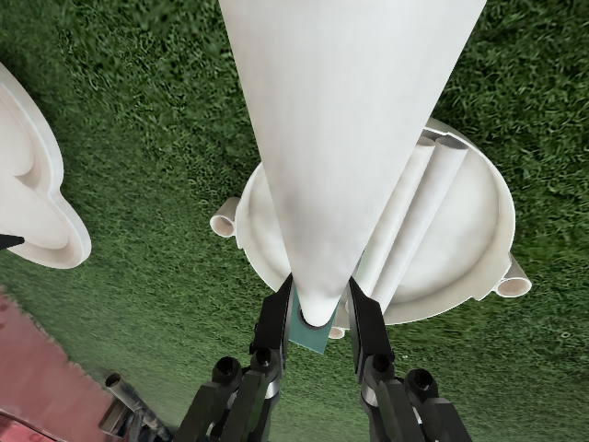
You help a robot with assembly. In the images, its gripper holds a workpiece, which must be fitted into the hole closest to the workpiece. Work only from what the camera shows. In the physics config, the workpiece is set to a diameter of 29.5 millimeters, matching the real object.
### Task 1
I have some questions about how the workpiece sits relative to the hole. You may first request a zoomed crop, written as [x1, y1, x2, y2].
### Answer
[260, 280, 360, 380]
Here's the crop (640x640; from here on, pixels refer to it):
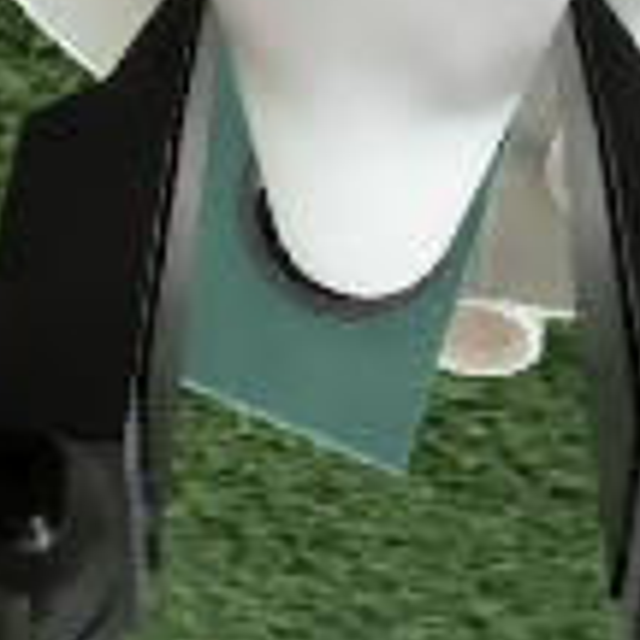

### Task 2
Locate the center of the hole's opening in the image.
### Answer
[347, 202]

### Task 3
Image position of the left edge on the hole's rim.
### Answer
[255, 202]

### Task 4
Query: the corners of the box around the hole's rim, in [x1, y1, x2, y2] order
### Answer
[255, 109, 438, 300]

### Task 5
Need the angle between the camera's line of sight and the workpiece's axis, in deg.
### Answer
8°

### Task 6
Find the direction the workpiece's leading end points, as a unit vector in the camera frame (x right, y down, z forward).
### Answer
[0.06, 0.44, 0.90]

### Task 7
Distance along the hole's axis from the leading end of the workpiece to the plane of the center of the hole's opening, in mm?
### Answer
Unclear when looking along the axis: roughly 0 to 27 mm. A side view would settle it.

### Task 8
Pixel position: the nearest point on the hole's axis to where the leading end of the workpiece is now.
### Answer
[350, 196]

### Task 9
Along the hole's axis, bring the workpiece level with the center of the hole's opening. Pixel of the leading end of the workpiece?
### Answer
[360, 204]

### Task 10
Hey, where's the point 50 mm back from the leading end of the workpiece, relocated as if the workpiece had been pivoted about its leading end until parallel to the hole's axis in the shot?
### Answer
[389, 152]

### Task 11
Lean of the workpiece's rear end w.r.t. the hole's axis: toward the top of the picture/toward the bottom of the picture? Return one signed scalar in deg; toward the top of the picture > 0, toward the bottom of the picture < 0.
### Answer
1

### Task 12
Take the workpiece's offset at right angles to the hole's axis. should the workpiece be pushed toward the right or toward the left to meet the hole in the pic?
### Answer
toward the left

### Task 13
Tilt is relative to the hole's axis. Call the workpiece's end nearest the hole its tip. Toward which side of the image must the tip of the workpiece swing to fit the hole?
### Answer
Left

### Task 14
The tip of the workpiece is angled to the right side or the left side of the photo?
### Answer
It is angled to the right side.
